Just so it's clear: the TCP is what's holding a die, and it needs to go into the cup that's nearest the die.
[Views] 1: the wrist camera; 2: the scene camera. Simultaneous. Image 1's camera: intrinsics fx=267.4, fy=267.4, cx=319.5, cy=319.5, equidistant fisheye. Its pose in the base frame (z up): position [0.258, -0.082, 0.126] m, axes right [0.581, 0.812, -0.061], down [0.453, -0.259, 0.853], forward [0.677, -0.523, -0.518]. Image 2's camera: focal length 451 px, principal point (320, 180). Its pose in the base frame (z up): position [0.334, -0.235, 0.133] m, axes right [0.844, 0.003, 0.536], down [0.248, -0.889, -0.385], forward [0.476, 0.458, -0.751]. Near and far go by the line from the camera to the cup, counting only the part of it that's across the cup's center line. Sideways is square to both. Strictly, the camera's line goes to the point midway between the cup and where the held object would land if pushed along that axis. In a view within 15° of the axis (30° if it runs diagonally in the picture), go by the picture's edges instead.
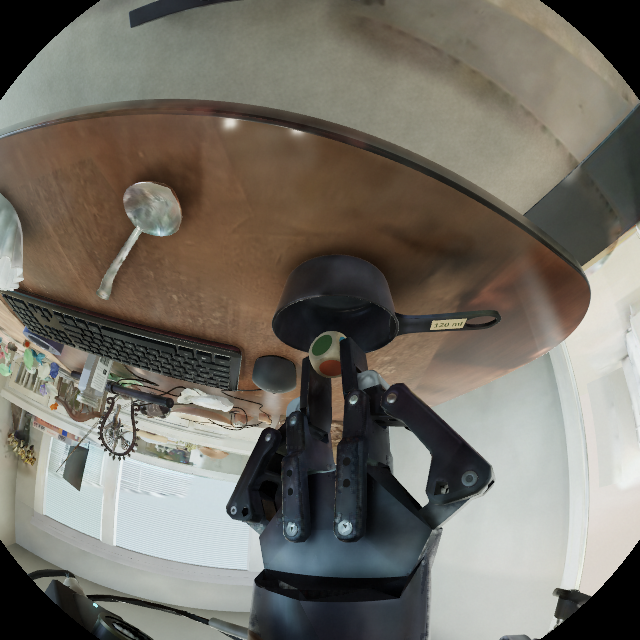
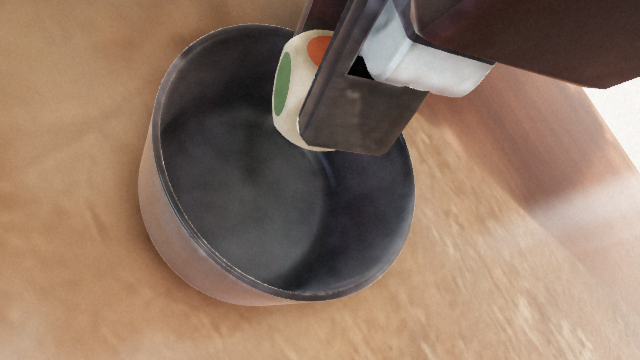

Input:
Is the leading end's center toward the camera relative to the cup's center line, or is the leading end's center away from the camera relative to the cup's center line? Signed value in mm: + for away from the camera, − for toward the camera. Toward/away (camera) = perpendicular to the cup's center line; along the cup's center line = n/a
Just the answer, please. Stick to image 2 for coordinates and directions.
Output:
-1.7

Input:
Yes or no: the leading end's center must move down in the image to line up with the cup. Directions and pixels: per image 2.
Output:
Yes
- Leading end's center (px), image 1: (332, 342)
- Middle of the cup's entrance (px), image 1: (334, 331)
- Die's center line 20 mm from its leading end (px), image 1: (331, 366)
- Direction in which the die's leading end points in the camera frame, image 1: [0.04, -0.65, 0.75]
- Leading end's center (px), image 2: (310, 122)
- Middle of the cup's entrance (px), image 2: (304, 147)
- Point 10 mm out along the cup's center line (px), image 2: (323, 131)
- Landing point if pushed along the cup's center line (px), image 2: (291, 140)
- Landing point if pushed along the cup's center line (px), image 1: (332, 328)

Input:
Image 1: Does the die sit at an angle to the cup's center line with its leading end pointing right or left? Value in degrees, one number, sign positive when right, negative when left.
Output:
-1
